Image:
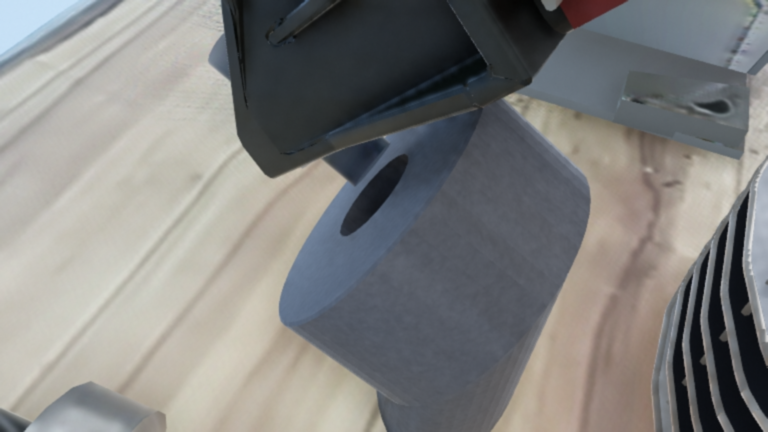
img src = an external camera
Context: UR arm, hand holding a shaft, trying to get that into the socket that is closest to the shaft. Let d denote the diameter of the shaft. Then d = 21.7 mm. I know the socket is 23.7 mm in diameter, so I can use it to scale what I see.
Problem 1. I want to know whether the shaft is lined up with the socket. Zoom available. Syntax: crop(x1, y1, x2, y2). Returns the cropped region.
crop(270, 110, 460, 300)
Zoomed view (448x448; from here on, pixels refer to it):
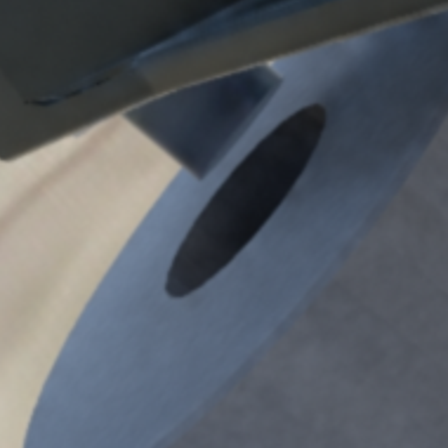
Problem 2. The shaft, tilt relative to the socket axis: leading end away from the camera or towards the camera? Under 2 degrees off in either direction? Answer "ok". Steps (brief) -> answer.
If it were straight, the shaft would be seen about 78° from end-on
It's seen about 94° from end-on
Its tail end leans 94 - 78 = 16° away from the camera, so its leading end points towards the camera
=> Towards
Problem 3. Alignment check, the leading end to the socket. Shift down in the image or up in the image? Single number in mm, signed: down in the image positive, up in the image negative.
5.1
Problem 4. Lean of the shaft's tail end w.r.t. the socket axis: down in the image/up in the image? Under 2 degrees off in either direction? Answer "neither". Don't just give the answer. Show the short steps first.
Leading end at [241, 129]
10 mm back along its center line: [161, 63]
If it were straight, that would be at [162, 63]
The difference has a component of 0.4 px up in the image
At about 10.47 px/mm, that's 0.4 / 10.47 = 0.0 mm
Its tail end leans asin(0.0 / 10) = 0° that way
=> neither
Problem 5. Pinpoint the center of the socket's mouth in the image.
[244, 199]
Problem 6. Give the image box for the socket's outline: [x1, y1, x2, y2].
[164, 103, 326, 297]
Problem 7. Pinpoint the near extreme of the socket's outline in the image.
[267, 221]
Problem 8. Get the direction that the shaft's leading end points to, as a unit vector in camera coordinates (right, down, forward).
[0.77, 0.64, 0.00]
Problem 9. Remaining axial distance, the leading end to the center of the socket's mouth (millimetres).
4.5 mm
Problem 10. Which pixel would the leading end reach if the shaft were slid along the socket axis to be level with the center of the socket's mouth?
[276, 158]
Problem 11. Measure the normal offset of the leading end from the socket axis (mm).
5.1 mm
